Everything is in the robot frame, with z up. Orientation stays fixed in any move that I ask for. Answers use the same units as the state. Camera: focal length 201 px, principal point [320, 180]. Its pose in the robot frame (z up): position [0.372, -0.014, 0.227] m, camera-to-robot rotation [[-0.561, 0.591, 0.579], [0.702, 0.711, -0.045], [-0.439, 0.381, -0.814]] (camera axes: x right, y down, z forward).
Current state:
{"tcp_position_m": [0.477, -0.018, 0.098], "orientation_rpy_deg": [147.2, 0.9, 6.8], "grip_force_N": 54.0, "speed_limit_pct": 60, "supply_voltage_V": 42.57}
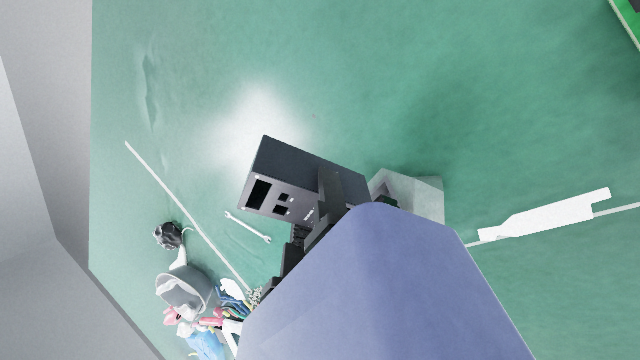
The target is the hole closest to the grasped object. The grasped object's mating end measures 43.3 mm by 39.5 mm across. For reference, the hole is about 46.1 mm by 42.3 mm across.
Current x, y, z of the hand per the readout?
[0.477, -0.018, 0.098]

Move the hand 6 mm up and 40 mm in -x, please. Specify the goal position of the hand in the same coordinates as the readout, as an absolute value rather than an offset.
[0.437, -0.018, 0.104]
